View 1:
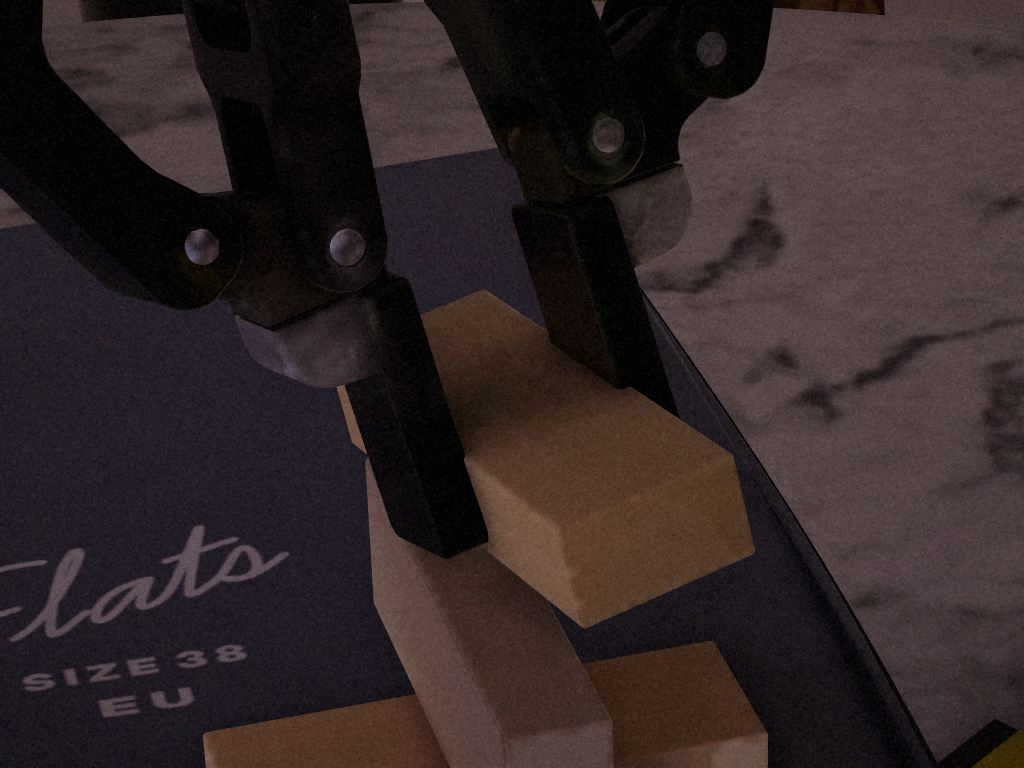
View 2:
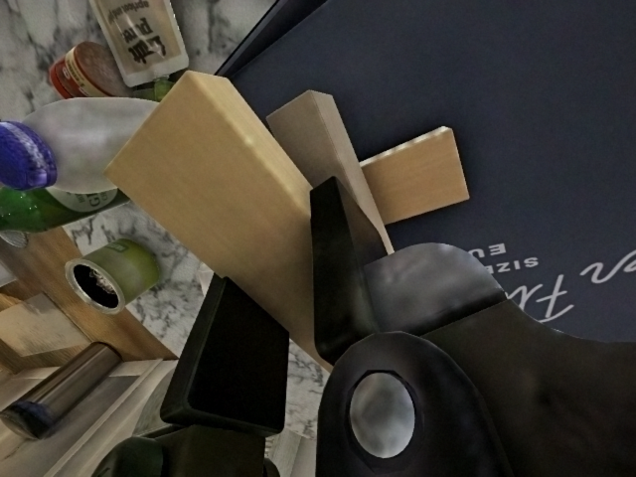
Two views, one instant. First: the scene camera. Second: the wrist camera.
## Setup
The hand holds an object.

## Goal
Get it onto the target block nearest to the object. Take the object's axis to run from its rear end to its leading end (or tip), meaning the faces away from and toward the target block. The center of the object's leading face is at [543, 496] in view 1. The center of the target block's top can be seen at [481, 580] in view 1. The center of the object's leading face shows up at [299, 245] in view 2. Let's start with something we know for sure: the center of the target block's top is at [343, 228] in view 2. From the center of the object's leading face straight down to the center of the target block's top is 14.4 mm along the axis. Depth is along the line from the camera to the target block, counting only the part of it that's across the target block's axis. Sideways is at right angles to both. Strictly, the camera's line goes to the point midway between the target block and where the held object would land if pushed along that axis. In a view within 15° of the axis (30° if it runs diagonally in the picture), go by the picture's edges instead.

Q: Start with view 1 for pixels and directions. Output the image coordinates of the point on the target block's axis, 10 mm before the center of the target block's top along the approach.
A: [479, 517]

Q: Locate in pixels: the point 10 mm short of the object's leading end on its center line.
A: [526, 430]

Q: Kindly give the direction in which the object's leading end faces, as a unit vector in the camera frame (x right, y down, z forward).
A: [0.23, 0.88, 0.42]

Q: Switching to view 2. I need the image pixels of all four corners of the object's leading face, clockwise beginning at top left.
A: [226, 76], [410, 312], [341, 341], [153, 156]

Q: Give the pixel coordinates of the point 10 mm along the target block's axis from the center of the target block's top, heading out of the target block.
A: [336, 243]

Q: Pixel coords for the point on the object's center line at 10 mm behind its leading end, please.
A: [294, 267]

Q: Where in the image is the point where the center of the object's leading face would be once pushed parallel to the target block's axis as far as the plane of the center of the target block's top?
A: [314, 224]

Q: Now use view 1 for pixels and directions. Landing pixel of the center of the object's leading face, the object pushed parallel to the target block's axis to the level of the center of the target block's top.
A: [546, 586]

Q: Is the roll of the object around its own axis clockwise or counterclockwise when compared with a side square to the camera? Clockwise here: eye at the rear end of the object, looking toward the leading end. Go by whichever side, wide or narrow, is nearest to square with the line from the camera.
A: counterclockwise

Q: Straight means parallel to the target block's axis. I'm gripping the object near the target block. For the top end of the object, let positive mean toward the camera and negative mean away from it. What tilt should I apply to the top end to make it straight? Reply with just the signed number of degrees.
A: 4.6

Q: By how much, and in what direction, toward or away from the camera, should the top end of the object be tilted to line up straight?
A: 4.6° toward the camera

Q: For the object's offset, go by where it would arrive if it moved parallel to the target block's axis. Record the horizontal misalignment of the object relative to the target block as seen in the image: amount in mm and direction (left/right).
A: 8.8 mm right

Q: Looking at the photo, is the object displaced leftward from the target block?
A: No

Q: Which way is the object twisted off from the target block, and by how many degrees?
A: Counterclockwise, 10.5°

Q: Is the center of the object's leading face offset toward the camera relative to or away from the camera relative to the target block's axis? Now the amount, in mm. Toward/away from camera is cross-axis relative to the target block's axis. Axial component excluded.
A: toward, 2.3 mm

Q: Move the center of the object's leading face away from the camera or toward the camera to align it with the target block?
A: away

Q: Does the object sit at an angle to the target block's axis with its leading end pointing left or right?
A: right

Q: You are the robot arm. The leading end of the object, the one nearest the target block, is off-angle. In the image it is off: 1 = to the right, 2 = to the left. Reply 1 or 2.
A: 1
